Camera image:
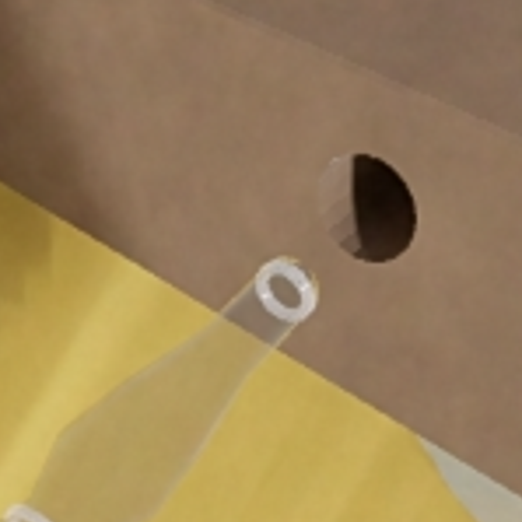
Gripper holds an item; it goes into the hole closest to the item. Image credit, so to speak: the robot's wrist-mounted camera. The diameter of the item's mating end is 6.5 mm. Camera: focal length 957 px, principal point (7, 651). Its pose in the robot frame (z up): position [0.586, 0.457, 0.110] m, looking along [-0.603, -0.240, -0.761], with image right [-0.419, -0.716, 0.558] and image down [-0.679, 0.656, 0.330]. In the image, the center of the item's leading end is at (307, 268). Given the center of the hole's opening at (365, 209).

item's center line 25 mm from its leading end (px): (104, 477)
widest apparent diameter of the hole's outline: 115 px
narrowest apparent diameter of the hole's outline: 92 px
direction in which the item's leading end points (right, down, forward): [0.67, -0.71, 0.22]
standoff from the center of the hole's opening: 4.1 mm
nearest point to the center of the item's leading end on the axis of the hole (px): (331, 239)
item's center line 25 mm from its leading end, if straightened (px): (89, 458)
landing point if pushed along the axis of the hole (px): (340, 240)
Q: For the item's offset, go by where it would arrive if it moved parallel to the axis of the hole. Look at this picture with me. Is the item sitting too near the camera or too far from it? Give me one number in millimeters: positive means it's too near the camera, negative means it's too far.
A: -3.9 mm
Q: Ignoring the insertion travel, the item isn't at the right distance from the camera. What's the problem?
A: It's too far from the camera.
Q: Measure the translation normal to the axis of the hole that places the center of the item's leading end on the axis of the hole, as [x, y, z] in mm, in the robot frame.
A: [2.5, 0.0, 3.0]
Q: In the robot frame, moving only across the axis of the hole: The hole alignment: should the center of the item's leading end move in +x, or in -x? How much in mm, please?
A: +x, 2.5 mm
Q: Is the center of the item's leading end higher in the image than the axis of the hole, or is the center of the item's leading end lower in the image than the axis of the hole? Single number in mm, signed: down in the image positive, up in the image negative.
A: 0.5
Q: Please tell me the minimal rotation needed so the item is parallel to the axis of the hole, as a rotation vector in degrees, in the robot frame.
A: [-2, 0, -4]
